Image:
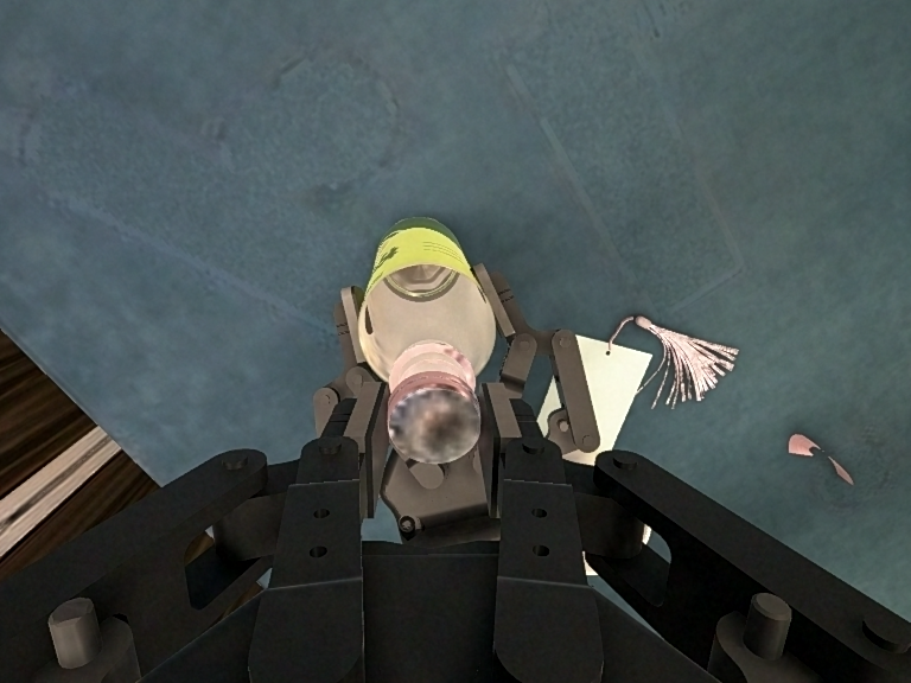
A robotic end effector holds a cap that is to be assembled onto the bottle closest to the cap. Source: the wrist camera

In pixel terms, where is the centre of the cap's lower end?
[433, 411]

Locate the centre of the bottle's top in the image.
[433, 392]

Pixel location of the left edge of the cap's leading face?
[386, 410]

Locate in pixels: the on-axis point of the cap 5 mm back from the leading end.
[433, 420]

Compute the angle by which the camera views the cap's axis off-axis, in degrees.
32

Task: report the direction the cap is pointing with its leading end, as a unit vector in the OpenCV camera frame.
[-0.03, -0.41, 0.91]

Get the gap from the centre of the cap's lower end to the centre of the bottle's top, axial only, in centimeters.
2.23

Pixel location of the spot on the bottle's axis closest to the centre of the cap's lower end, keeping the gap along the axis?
[432, 422]

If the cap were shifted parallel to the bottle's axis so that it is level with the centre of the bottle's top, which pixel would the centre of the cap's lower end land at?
[434, 382]

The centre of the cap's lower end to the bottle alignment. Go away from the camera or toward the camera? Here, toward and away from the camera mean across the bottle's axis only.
away

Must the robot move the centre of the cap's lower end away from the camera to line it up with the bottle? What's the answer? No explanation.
yes

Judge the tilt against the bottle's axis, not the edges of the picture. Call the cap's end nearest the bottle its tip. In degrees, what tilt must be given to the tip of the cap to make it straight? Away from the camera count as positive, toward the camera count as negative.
+5°

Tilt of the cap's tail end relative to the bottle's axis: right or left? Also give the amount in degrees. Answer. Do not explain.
0°
